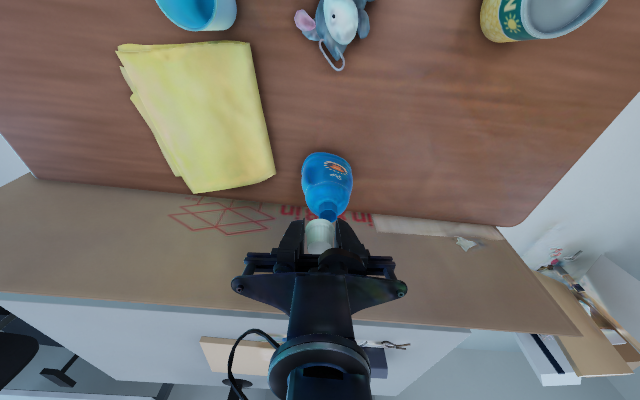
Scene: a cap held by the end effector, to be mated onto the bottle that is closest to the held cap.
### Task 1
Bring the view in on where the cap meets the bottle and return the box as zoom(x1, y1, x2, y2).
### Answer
zoom(260, 180, 360, 280)
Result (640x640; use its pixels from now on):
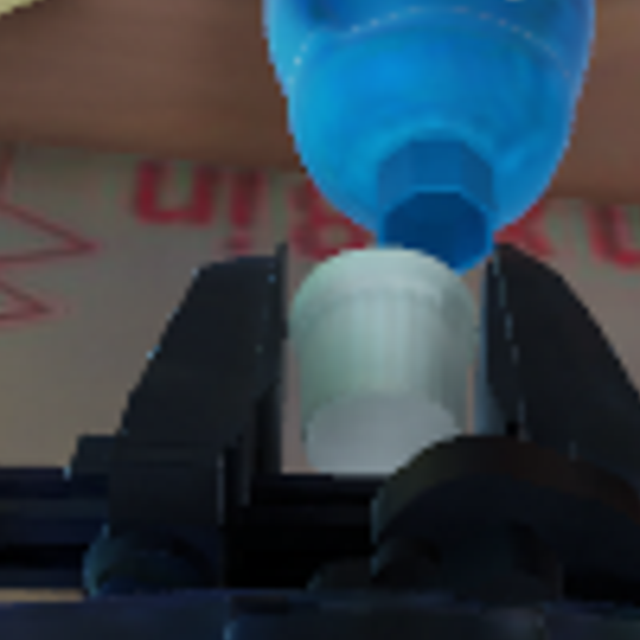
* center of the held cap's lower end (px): (383, 313)
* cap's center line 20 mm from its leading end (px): (382, 421)
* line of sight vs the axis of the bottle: 40°
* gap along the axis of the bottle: 28.1 mm
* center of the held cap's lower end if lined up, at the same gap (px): (438, 357)
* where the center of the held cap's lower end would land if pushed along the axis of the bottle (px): (387, 190)
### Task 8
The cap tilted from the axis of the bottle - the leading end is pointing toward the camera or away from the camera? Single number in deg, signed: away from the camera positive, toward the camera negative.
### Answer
0
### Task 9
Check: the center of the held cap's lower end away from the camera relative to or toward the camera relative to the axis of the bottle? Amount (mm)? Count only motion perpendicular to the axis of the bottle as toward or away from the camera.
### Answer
toward, 8.5 mm
